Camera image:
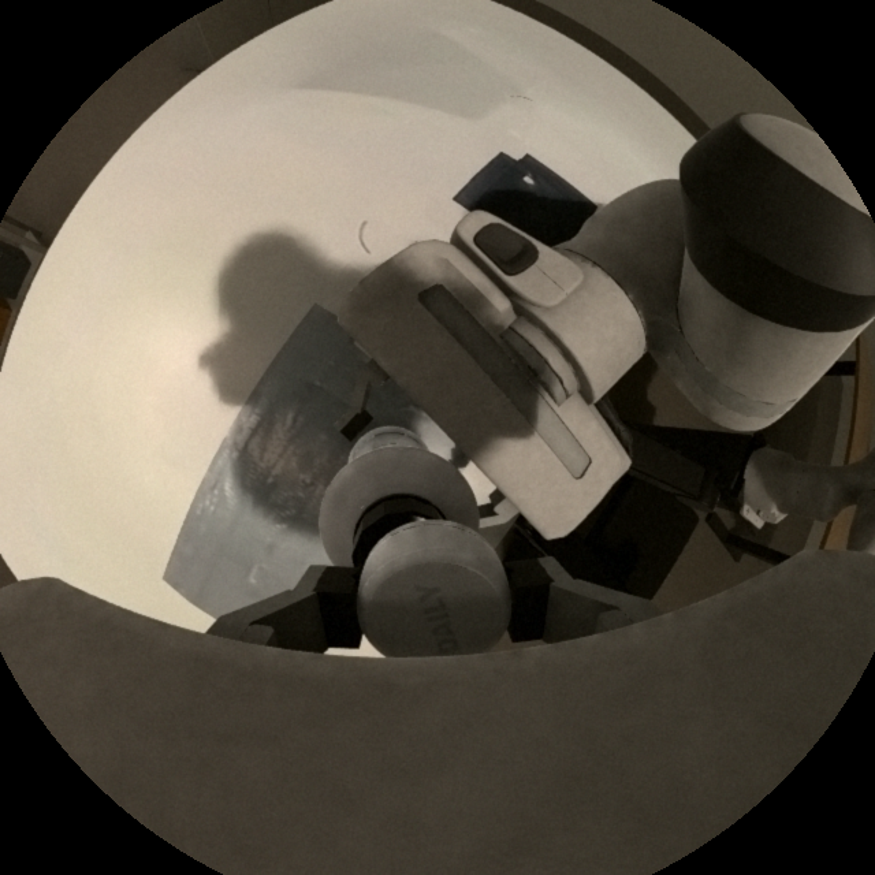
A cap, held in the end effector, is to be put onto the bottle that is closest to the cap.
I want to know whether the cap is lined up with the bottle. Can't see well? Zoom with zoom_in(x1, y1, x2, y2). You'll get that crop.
zoom_in(300, 460, 520, 680)
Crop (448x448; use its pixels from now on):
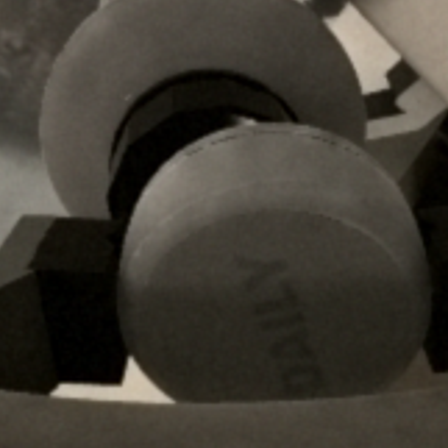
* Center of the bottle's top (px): (218, 208)
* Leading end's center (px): (271, 252)
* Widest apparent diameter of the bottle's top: 217 px
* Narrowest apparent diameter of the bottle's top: 189 px
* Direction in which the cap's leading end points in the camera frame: [-0.04, -0.09, 1.00]
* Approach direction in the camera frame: [-0.17, -0.09, 0.98]
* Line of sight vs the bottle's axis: 27°
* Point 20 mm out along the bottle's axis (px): (231, 275)
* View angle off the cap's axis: 30°
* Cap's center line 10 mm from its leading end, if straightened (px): (283, 289)
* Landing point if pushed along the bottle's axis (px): (260, 217)

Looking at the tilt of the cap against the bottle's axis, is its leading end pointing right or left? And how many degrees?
7° right

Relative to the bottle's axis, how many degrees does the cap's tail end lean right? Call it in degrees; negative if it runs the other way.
-7

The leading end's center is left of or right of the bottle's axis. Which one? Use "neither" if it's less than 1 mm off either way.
Right

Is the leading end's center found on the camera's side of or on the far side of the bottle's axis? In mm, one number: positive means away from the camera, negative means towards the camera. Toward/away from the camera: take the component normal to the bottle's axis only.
3
